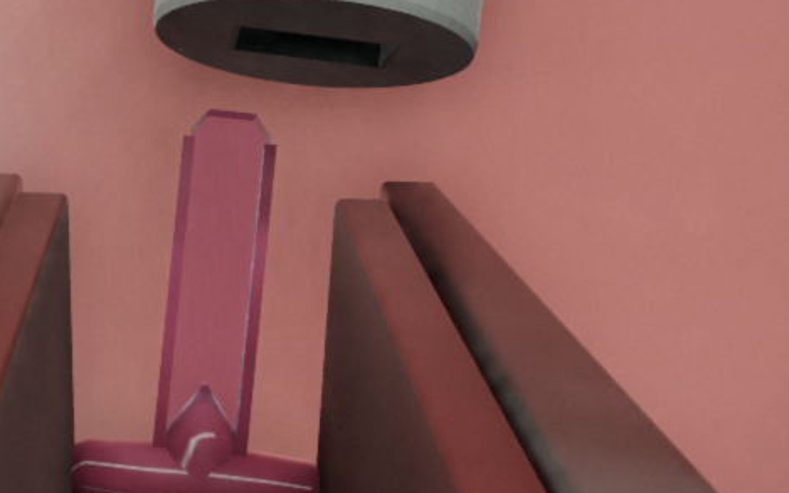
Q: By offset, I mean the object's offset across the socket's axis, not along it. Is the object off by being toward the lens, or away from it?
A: Away from the lens, 7 mm.

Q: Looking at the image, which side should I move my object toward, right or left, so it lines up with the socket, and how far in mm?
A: Right, 5 mm

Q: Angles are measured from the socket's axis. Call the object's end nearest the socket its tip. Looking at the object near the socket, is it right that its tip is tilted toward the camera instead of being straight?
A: No

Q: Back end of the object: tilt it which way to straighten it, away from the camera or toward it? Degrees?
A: Away from the camera, 2.2°
